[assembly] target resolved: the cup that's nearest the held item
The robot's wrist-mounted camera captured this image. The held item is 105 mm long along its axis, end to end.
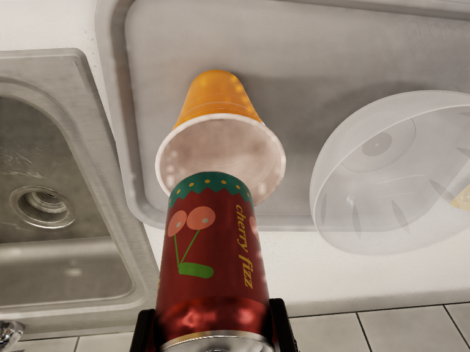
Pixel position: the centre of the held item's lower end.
(210, 194)
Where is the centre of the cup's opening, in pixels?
(221, 172)
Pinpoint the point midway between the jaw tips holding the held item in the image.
(213, 307)
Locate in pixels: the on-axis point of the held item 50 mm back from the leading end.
(212, 255)
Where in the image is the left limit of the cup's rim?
(160, 174)
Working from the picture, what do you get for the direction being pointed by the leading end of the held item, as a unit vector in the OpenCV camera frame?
[-0.08, -0.66, 0.75]
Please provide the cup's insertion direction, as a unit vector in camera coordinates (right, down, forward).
[-0.08, -0.66, 0.75]
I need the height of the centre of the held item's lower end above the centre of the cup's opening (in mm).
10 mm
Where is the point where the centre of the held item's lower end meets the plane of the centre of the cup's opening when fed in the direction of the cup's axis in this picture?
(210, 185)
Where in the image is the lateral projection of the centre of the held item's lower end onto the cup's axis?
(222, 181)
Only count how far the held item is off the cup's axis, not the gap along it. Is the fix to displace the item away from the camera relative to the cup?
No
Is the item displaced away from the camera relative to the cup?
Yes
